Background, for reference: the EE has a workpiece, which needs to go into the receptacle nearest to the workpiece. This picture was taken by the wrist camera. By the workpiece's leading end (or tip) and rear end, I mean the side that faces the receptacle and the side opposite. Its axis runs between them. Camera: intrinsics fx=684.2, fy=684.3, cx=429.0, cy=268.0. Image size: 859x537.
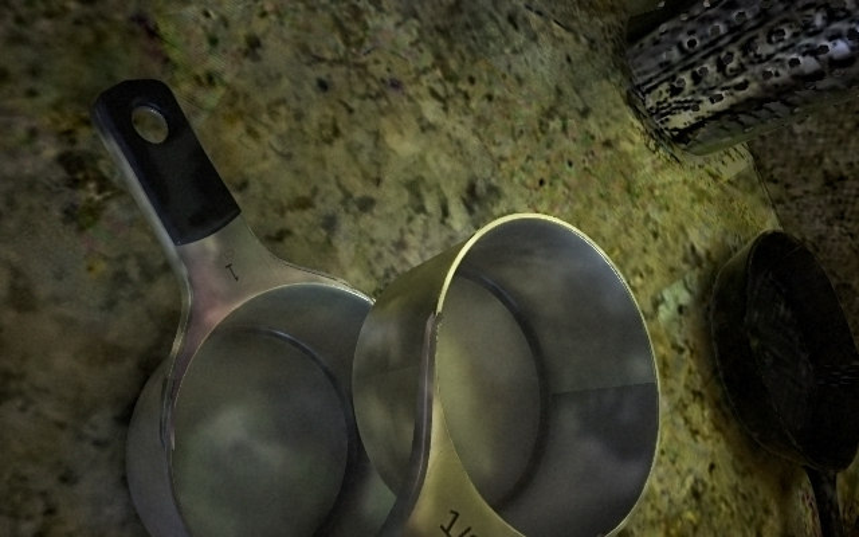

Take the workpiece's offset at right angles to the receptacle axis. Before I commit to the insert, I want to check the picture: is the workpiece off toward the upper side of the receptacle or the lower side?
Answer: It's off toward the upper side in the picture.
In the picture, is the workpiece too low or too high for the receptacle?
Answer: It's too high in the picture.
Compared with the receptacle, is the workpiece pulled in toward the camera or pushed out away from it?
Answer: Pushed out
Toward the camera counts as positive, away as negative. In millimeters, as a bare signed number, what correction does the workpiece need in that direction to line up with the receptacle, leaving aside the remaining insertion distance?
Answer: 17
